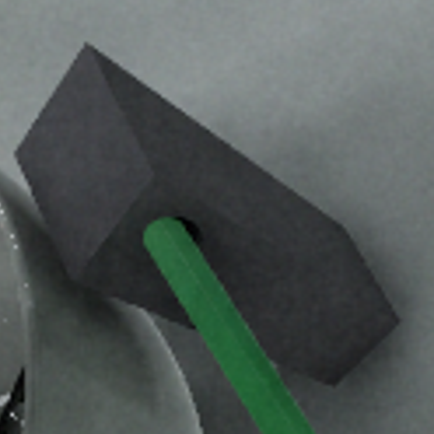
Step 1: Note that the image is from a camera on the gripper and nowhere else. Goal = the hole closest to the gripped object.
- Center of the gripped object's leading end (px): (164, 236)
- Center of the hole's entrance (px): (174, 240)
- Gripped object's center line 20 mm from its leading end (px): (215, 315)
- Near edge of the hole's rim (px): (164, 218)
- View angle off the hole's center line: 43.1°
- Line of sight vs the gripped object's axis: 46.6°

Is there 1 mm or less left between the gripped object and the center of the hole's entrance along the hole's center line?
Yes
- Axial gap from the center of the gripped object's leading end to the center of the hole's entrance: 0.6 mm
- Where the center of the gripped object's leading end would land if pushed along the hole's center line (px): (163, 233)

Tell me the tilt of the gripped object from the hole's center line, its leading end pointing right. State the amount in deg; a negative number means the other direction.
-4.7

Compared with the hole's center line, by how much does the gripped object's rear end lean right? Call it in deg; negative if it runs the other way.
4.7

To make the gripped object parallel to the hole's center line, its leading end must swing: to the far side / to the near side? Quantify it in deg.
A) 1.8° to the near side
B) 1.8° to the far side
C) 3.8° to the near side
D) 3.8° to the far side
D

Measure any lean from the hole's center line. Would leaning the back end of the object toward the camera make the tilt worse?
No

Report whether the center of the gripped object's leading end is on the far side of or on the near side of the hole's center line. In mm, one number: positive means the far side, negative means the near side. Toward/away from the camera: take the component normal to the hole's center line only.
-2.1
